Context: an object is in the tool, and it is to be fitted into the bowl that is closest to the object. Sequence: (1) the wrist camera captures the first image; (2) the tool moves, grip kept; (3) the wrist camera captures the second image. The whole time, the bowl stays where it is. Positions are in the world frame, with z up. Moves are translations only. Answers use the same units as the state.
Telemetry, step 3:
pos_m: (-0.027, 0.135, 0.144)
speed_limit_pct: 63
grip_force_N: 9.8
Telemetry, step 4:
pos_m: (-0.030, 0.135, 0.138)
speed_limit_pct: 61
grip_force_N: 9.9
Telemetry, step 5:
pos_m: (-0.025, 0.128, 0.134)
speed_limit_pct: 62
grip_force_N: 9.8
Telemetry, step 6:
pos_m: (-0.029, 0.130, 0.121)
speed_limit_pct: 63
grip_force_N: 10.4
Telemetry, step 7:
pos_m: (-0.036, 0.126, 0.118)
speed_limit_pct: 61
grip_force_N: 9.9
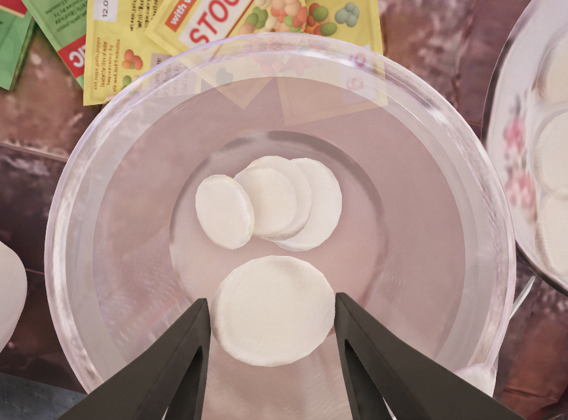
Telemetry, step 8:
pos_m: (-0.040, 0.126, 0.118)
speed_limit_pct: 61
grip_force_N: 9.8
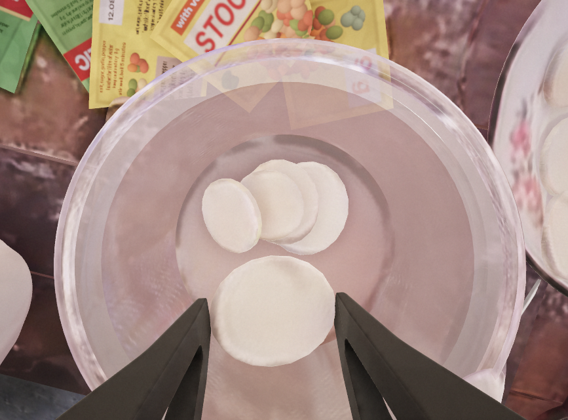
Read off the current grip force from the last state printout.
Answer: 9.8 N
